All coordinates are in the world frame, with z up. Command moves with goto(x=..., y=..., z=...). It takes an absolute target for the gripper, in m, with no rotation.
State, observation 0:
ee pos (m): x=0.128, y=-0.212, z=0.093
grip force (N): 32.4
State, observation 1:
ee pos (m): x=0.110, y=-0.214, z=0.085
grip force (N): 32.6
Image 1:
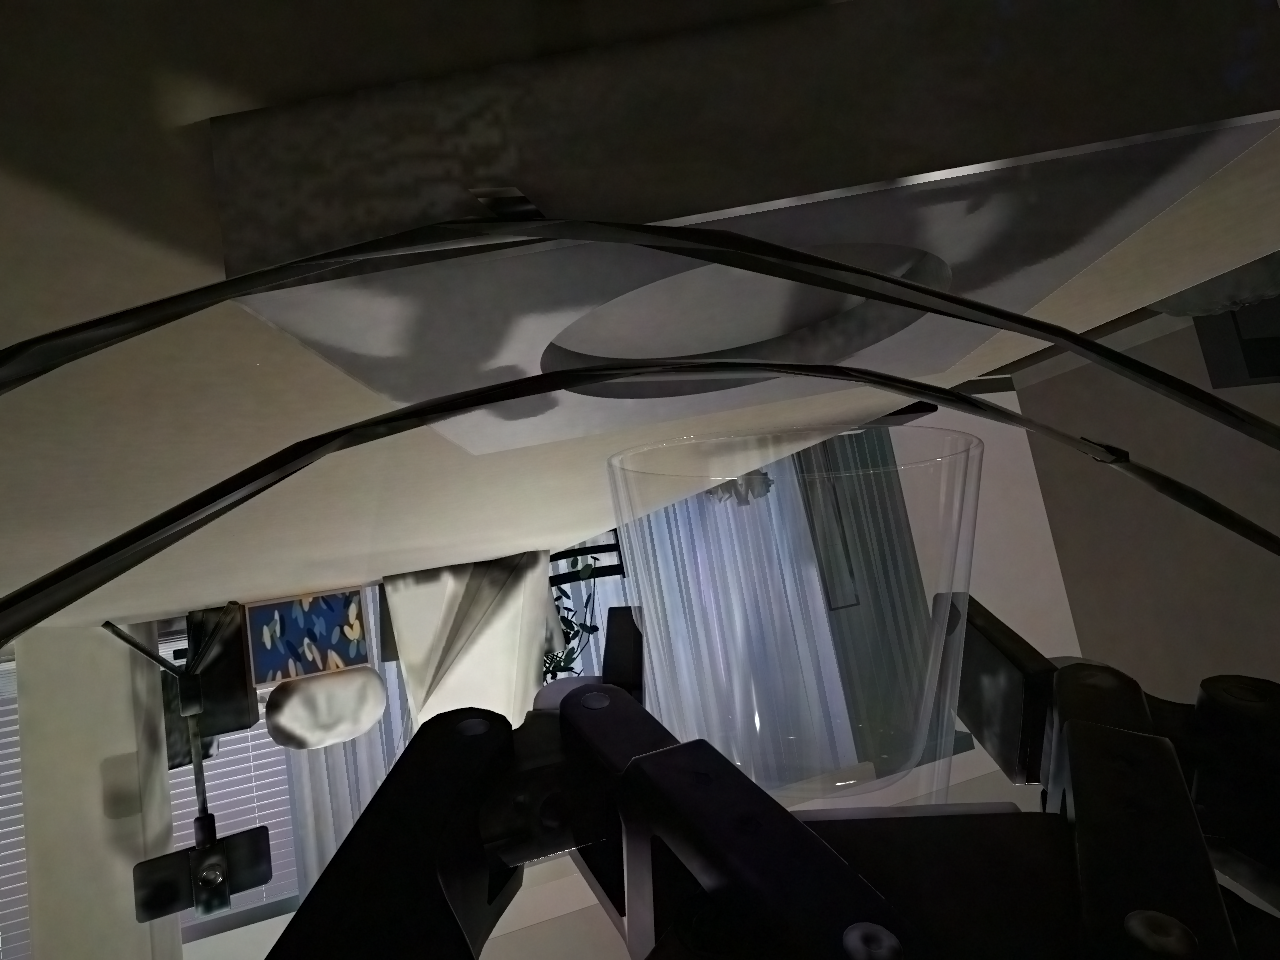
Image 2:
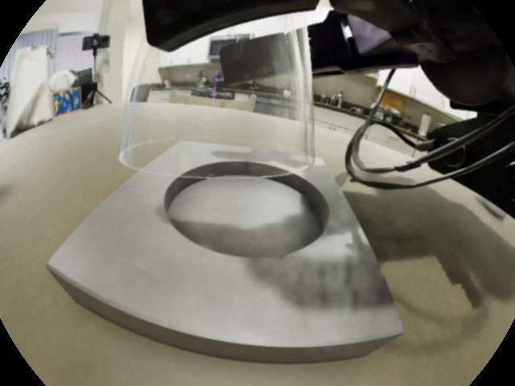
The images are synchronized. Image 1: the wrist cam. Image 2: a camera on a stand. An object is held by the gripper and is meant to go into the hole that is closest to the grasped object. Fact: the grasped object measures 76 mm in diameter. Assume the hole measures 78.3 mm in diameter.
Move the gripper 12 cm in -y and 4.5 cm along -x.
goto(x=0.065, y=-0.334, z=0.085)
